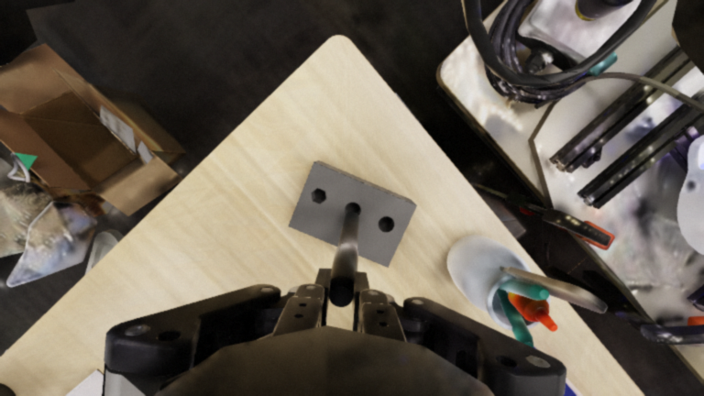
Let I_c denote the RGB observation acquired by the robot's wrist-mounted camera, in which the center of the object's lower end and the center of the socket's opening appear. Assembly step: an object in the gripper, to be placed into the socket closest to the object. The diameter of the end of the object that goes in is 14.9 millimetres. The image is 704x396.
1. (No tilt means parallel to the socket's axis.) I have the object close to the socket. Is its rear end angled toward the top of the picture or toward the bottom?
Bottom

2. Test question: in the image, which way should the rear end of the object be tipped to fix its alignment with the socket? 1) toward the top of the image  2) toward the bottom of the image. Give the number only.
1

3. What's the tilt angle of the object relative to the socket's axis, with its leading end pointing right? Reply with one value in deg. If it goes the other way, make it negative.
1

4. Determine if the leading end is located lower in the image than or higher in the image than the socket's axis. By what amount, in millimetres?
lower, 7 mm

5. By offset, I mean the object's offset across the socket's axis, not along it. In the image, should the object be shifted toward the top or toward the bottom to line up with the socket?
Toward the top

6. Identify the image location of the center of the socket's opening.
[352, 210]

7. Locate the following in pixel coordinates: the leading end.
[351, 218]

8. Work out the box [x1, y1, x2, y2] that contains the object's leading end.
[344, 211, 359, 225]

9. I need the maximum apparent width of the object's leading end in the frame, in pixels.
15 px

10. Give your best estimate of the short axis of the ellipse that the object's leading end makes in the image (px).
14 px

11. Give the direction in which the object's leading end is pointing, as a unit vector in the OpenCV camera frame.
[0.04, -0.25, 0.97]

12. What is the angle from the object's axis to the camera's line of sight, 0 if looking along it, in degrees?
19 degrees

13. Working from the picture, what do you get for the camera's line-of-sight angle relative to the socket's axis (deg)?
12 degrees

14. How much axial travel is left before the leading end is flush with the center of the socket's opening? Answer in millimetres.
Hard to tell when looking along the axis: roughly 0 to 31 mm. A side view would settle it.

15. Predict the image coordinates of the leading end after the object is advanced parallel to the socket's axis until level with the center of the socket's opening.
[351, 217]
